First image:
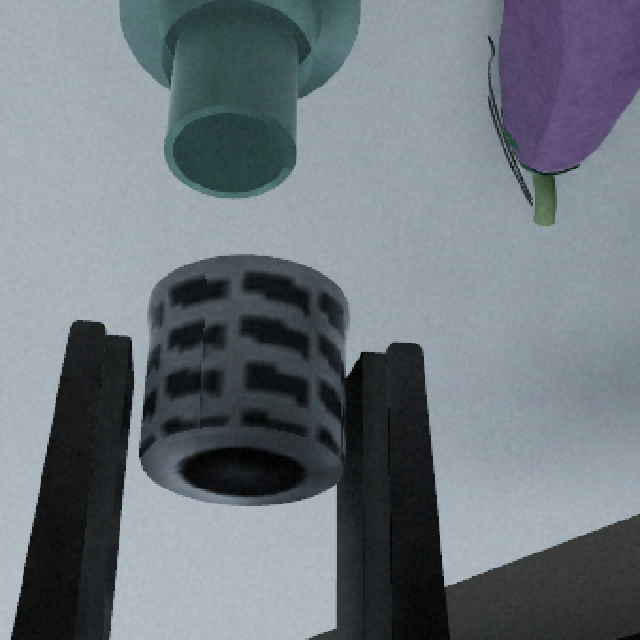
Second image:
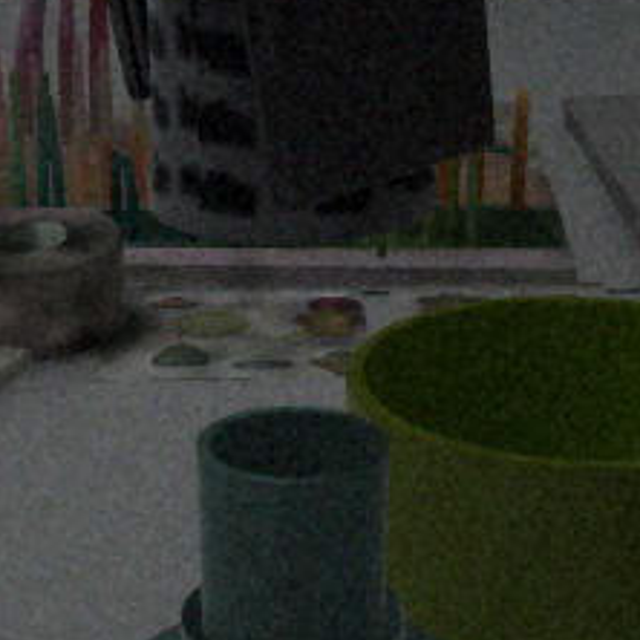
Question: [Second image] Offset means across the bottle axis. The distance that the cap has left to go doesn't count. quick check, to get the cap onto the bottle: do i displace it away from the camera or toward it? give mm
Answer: away from the camera, 4 mm

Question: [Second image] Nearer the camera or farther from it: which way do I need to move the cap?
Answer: Farther from it.
